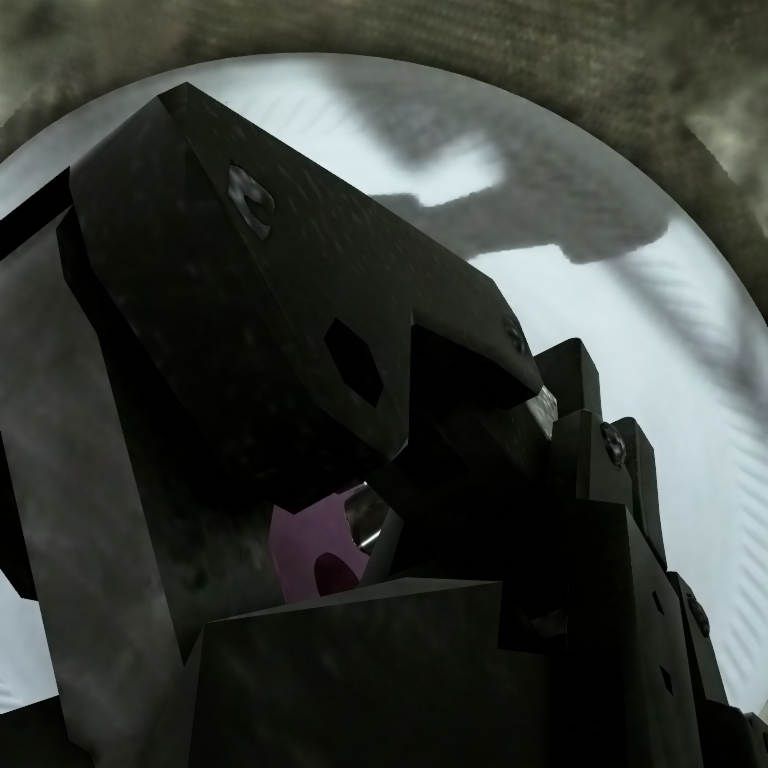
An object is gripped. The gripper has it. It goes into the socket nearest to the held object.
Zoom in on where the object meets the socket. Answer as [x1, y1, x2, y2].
[170, 370, 460, 660]
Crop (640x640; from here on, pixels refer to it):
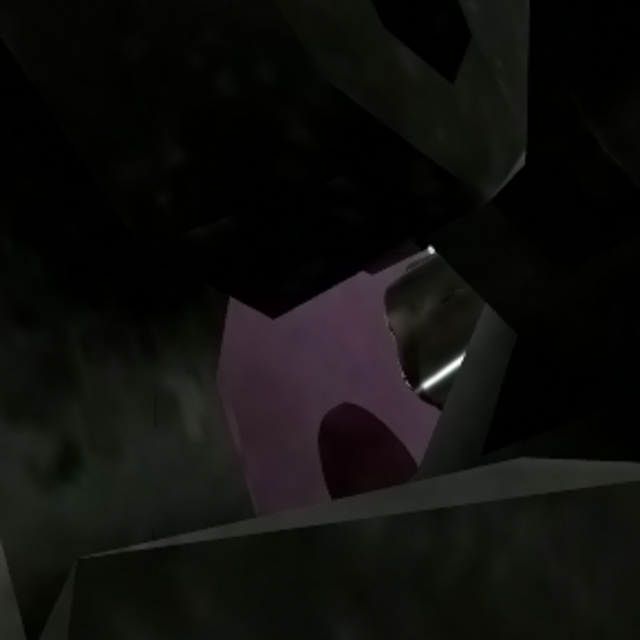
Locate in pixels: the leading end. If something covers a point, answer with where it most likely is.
(438, 347)
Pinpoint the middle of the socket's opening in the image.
(382, 492)
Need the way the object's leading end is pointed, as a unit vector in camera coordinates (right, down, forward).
[-0.80, 0.46, 0.40]
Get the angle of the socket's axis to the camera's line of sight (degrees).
64
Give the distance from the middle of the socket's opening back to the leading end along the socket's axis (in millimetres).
11
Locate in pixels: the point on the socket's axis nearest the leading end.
(485, 431)
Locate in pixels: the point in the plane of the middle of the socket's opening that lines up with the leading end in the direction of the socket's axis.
(337, 409)
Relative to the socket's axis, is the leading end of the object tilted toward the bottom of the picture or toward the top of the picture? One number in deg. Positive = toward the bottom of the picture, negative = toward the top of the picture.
-5
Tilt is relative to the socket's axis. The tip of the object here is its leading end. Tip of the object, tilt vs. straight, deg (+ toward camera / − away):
-6°
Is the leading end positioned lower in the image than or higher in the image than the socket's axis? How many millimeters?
8 mm higher
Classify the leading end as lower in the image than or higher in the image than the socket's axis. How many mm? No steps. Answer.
8 mm higher
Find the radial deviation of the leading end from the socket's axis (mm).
8
